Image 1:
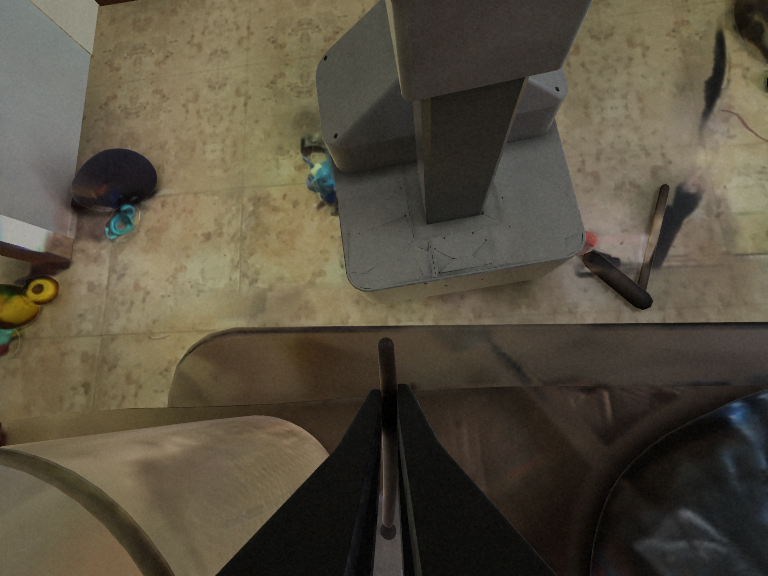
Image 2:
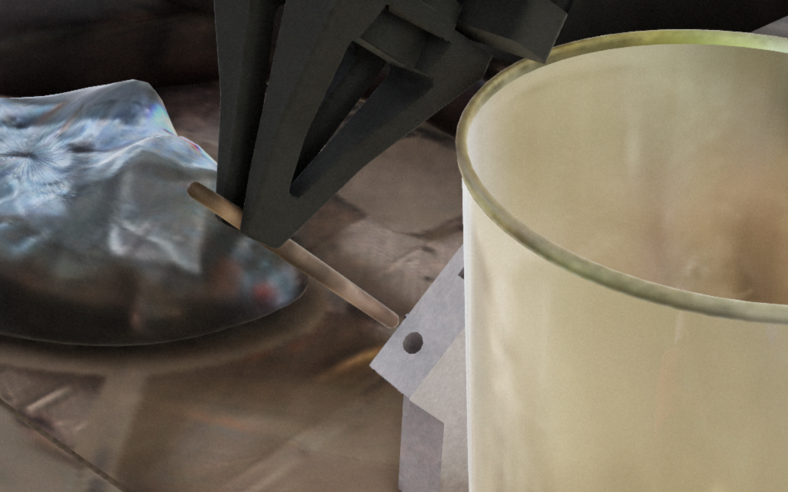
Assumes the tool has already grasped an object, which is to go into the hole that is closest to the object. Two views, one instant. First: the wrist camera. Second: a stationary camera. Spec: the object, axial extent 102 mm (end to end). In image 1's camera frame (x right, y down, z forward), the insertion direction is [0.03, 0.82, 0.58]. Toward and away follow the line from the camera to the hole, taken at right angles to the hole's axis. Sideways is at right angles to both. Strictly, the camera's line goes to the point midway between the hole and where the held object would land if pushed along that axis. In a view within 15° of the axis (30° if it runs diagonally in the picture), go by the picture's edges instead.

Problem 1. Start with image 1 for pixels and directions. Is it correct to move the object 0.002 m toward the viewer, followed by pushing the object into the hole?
Not yet. That move goes the wrong way. Move the object 0.002 m away from the viewer. Then slide it straight in.

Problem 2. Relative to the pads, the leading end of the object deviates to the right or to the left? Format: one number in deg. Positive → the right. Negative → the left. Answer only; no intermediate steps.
0
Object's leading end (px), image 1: [388, 523]
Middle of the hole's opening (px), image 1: [388, 530]
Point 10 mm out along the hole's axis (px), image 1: [387, 520]
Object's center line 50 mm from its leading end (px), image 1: [387, 453]
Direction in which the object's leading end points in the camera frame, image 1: [0.01, 0.83, 0.56]
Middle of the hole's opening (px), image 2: [413, 343]
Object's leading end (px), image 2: [395, 322]
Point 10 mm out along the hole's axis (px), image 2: [396, 331]
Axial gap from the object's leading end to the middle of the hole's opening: 0.012 m
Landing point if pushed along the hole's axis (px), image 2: [415, 337]
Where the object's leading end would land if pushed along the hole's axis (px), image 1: [388, 535]
